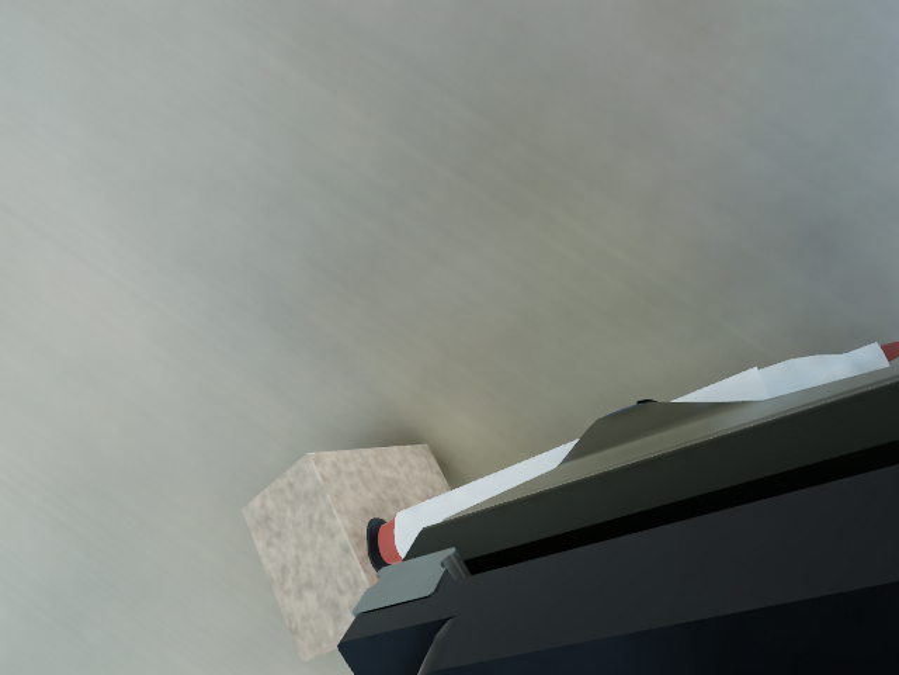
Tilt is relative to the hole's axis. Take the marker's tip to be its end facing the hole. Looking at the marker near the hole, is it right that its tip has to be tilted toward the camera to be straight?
No
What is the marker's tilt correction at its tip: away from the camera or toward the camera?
The tip needs 3° away from the camera.
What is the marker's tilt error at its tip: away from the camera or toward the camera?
The tip is off by 3° toward the camera.
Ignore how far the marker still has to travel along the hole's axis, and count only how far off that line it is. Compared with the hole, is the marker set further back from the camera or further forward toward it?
Further forward
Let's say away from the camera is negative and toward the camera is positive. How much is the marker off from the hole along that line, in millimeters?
+6.3 mm
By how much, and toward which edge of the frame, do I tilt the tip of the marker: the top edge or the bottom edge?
12° toward the bottom edge
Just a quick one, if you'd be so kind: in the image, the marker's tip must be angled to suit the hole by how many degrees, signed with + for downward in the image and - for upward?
+12°
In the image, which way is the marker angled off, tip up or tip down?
Tip up
